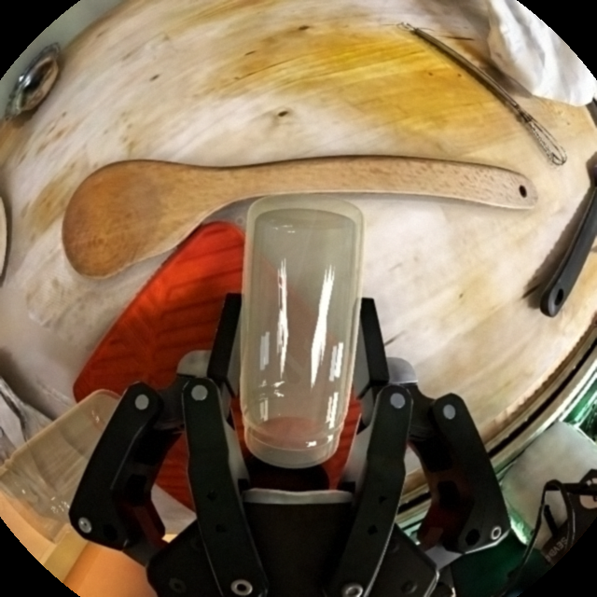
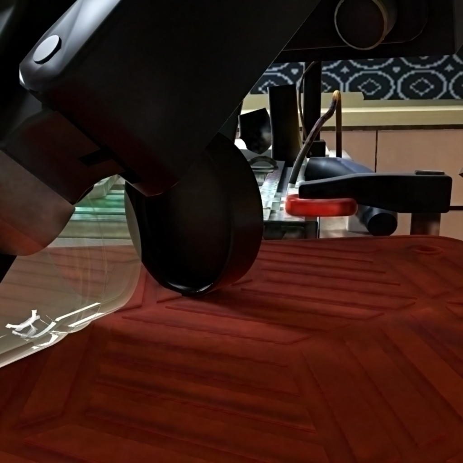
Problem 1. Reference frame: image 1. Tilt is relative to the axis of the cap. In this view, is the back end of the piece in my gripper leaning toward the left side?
Yes

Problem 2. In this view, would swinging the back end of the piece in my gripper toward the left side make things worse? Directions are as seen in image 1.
Yes
